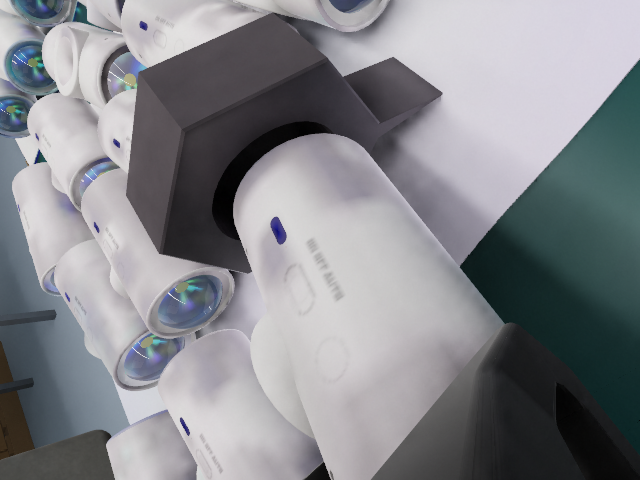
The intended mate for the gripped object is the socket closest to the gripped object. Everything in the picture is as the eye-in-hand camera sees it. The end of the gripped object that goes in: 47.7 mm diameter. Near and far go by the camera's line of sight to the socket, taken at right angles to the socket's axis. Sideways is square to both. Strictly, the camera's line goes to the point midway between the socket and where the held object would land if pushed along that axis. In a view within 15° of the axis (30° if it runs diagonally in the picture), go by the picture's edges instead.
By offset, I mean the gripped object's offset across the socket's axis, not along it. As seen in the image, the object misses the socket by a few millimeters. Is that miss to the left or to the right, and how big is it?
To the right, 3.8 mm
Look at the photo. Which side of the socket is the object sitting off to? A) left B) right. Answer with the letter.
B
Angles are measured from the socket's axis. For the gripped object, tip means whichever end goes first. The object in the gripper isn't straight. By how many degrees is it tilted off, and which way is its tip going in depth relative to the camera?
11.9°, tip away from the camera
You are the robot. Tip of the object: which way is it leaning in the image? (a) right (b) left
a
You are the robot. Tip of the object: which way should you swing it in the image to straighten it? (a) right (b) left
b
